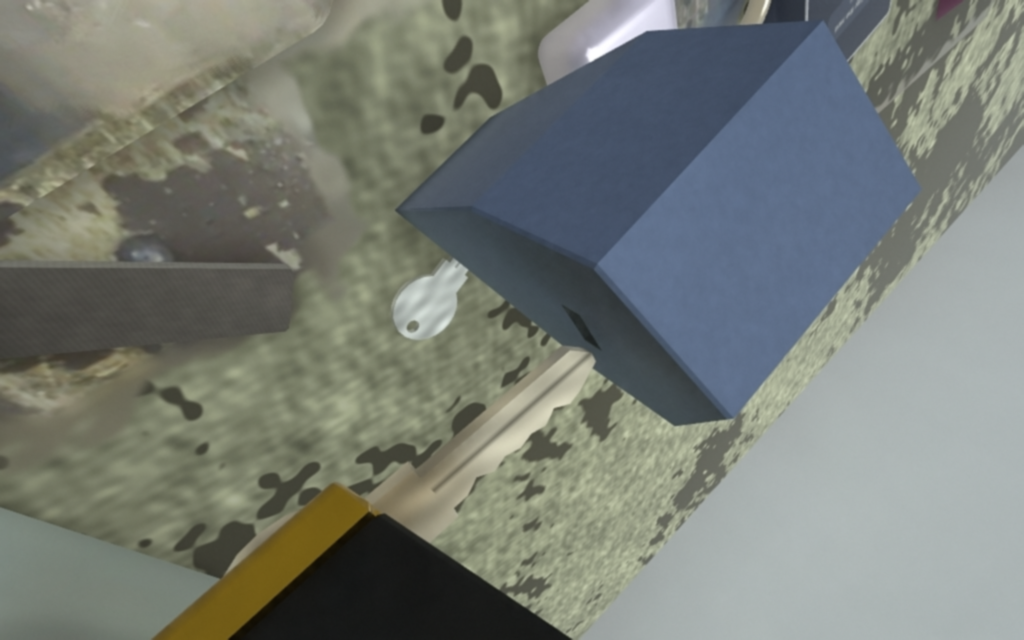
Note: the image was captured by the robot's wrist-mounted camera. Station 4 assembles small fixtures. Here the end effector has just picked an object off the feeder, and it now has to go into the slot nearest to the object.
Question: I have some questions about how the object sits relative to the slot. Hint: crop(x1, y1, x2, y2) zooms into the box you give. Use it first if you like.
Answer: crop(370, 240, 680, 550)
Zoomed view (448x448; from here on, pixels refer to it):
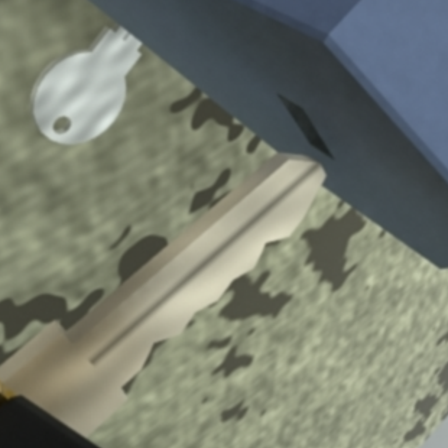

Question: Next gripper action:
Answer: Swing the object's rear end 6° to the right and 7° further from the camera, pivoting on its leading end. Roll it 11° clockwise, as seen from its rear end. Shift the object 3.4 mm to the left and 5.5 mm further from the camera. Then slide it straight in.
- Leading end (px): (315, 163)
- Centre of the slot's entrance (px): (307, 128)
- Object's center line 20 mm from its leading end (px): (176, 285)
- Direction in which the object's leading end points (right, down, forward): [0.76, -0.62, 0.22]
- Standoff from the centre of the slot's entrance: 3.5 mm
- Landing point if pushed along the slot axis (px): (336, 139)
